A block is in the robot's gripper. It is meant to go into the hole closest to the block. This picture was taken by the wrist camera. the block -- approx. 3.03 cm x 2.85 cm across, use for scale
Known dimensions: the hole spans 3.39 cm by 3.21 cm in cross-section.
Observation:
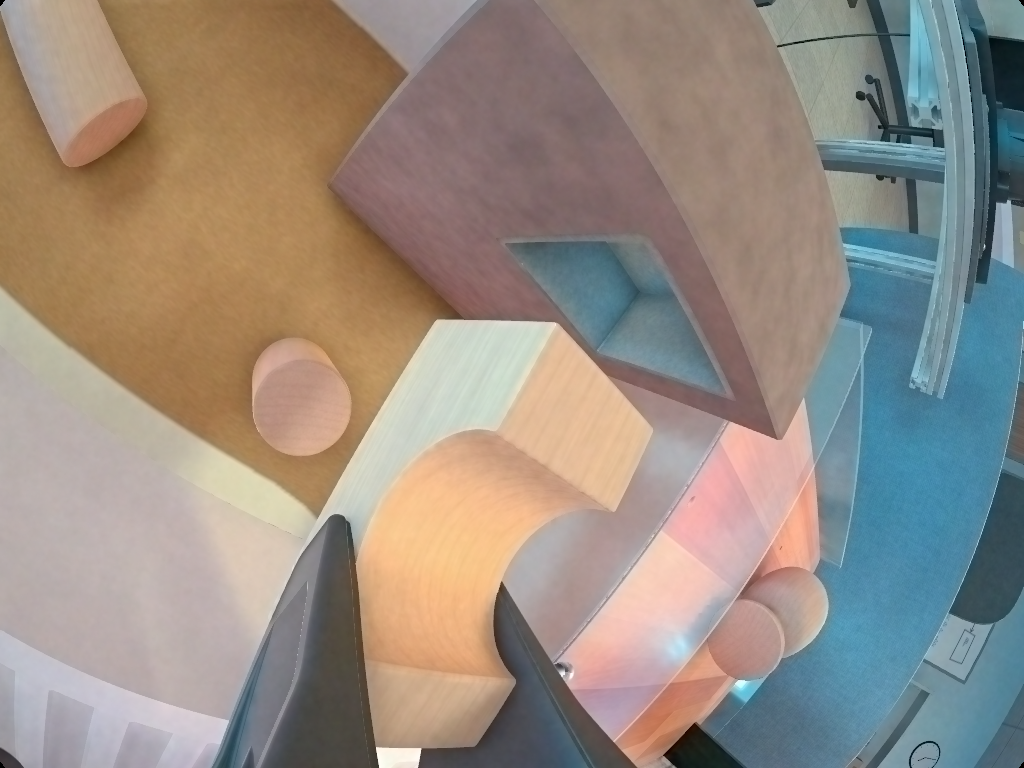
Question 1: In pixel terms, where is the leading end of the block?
(542, 371)

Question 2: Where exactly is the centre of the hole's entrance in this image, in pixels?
(613, 313)

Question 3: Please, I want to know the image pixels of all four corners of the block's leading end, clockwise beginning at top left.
(435, 318), (558, 320), (655, 429), (533, 400)

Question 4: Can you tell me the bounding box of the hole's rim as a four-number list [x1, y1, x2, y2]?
[503, 241, 727, 394]

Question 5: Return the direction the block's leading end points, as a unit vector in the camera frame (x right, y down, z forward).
[0.48, -0.84, 0.24]

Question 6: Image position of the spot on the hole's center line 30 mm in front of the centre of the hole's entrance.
(501, 459)

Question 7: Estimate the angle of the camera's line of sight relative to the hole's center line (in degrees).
67 degrees

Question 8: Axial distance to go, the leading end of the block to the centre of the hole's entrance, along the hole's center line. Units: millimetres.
15 mm

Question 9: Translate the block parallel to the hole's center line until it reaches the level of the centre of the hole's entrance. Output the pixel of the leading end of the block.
(593, 305)

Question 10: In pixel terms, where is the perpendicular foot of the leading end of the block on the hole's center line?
(561, 381)

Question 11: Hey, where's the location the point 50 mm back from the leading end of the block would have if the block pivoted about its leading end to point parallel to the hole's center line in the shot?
(360, 601)

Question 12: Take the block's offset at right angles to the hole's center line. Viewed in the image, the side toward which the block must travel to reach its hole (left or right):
Right

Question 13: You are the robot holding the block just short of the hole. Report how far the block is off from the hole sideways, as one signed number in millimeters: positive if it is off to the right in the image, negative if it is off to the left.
-3 mm

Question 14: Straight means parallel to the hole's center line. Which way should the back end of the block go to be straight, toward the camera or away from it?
Away from the camera, by 6°.

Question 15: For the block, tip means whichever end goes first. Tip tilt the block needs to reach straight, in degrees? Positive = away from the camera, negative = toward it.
-6°

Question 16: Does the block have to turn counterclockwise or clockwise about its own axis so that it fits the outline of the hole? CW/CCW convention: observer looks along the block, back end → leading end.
Counterclockwise

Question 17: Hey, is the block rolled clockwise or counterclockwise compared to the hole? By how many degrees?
Clockwise, 2 degrees

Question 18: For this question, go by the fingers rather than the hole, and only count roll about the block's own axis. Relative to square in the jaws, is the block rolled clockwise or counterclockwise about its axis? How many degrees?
Clockwise, 5 degrees

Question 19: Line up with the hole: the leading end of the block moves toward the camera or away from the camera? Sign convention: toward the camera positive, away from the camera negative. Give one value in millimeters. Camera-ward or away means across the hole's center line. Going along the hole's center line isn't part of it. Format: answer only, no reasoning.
3

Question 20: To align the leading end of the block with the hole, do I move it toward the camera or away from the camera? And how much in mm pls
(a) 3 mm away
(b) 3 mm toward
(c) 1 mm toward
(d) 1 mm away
b

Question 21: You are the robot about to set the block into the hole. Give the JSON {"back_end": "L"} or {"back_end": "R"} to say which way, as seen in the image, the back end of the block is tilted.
{"back_end": "R"}

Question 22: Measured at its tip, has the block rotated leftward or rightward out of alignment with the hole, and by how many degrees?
Leftward, 9°

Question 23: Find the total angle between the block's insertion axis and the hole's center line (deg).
11 degrees
